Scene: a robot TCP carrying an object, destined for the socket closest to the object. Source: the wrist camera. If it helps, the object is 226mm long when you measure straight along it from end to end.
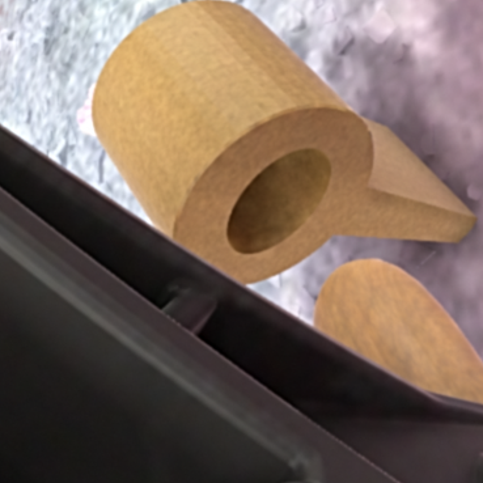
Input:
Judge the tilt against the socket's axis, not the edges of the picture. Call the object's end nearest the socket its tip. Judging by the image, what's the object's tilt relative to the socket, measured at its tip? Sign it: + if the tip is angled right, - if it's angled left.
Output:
6°
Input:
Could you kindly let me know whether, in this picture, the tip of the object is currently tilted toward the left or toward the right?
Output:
The tip is tilted toward the right.
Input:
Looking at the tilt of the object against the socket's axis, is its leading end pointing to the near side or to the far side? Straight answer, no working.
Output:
far side
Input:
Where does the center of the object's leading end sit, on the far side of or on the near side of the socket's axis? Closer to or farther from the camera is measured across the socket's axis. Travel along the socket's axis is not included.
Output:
near side
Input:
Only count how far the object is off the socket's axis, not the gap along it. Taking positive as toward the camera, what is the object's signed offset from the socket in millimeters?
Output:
+4 mm
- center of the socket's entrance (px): (279, 203)
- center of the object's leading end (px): (341, 276)
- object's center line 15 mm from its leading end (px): (371, 326)
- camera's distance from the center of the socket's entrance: 18.0 cm
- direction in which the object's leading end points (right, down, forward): [-0.44, -0.72, 0.54]
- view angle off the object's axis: 50 degrees
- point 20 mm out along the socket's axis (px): (326, 260)
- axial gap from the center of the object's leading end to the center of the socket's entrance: 27 mm
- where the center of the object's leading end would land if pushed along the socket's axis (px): (274, 195)
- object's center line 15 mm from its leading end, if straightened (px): (382, 326)
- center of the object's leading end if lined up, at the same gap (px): (345, 283)
